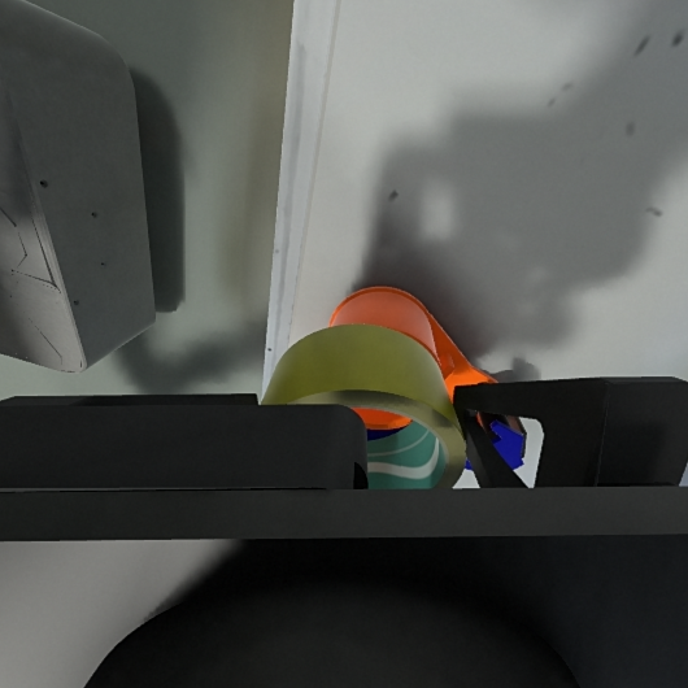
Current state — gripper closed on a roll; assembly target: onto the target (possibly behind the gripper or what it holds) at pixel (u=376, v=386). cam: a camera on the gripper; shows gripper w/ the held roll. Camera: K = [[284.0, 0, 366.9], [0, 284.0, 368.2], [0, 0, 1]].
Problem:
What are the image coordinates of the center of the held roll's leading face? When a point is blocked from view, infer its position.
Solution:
(358, 398)
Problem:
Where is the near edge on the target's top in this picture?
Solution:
(384, 329)
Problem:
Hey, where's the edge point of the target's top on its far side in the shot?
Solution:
(370, 430)
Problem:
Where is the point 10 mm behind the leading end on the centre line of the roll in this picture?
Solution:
(357, 411)
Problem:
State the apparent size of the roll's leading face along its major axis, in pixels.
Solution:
171
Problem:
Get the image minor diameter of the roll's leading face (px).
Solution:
127
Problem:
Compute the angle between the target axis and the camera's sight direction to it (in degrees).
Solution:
39
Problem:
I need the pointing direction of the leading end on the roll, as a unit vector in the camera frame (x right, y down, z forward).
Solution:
[-0.01, -0.61, 0.79]
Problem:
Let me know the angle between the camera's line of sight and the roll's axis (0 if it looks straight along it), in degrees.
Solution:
43
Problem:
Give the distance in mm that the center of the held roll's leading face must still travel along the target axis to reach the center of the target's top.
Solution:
7 mm
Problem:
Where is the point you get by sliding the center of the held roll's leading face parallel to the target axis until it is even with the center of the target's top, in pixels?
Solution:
(359, 389)
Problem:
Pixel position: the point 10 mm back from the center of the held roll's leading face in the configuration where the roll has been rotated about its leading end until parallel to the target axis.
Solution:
(356, 410)
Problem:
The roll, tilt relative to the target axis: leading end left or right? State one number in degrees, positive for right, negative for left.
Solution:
-5
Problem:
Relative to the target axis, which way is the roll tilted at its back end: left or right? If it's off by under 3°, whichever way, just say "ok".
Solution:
right
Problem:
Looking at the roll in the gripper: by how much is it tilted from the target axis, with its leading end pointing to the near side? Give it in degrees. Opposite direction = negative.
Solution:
1
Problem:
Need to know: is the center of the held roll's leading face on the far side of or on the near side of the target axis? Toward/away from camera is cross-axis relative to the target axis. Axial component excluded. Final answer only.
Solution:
far side
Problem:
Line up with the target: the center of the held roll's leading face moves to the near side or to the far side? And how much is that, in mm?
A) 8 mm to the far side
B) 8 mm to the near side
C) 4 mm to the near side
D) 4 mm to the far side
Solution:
C
